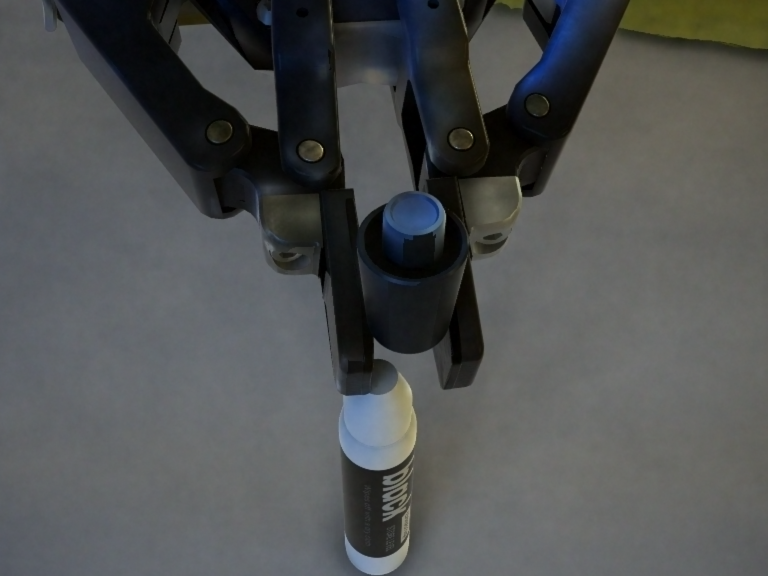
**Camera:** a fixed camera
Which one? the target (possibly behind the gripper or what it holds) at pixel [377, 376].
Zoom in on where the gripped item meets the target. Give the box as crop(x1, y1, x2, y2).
crop(310, 190, 530, 410)
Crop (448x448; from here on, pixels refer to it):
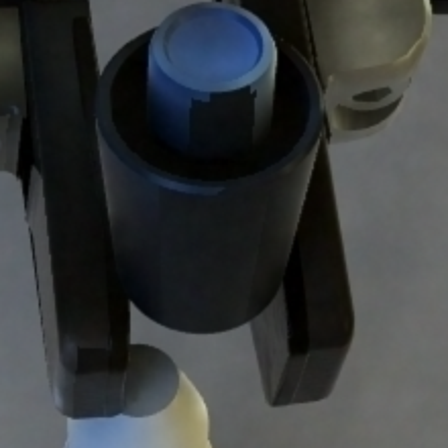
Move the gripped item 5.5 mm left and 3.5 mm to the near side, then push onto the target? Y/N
No. Swing the gripped item's top 6° to the near side, pivoting on its lower end. Then make that move, and guide it straight on.
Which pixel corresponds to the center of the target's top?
(138, 380)
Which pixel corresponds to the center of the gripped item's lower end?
(200, 266)
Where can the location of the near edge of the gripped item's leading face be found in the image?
(198, 337)
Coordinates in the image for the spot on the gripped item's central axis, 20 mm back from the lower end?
(208, 128)
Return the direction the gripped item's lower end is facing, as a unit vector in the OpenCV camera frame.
[-0.01, 0.60, 0.80]
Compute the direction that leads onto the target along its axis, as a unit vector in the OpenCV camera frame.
[-0.01, 0.52, 0.85]
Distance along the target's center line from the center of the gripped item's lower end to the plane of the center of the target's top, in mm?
16.5 mm
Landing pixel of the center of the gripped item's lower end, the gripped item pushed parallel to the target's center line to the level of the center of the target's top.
(195, 349)
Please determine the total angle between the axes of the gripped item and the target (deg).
6
